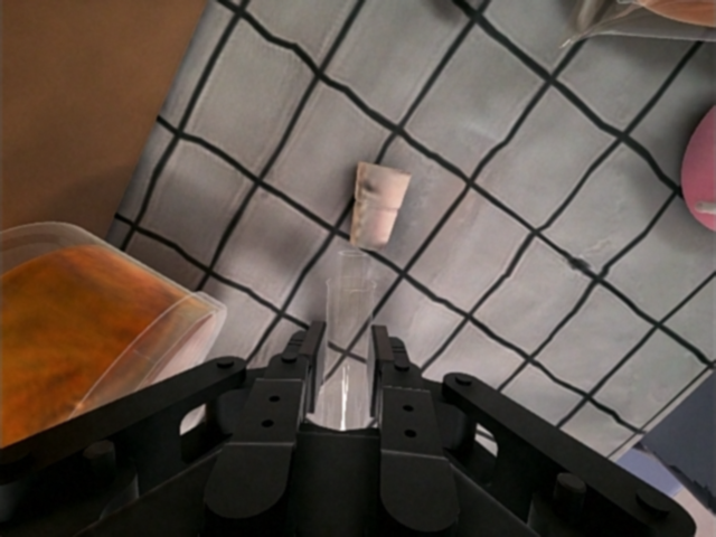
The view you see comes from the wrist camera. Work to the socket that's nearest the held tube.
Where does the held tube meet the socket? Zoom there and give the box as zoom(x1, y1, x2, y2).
zoom(280, 200, 440, 360)
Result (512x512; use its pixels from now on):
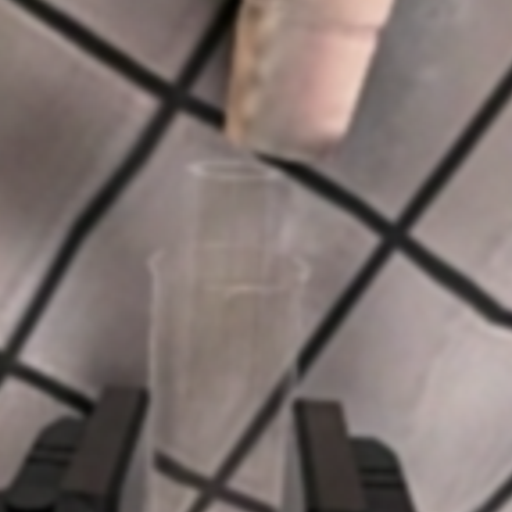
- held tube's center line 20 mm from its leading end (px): (226, 320)
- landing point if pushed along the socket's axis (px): (241, 142)
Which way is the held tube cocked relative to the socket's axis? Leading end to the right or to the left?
left
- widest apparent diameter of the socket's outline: 103 px
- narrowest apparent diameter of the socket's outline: 20 px
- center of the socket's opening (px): (280, 146)
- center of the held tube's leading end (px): (235, 170)
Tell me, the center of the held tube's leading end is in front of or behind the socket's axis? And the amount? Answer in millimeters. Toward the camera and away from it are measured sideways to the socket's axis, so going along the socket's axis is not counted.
Unclear from this view: probably between 9 mm in front and 1 mm behind. I'd look again from closer, or from another side.
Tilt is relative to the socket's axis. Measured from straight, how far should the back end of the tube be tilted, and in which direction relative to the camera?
3°, away from the camera
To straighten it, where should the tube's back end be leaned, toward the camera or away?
It should be leaned away from the camera.
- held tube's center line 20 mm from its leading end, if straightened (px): (203, 314)
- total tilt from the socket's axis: 9°
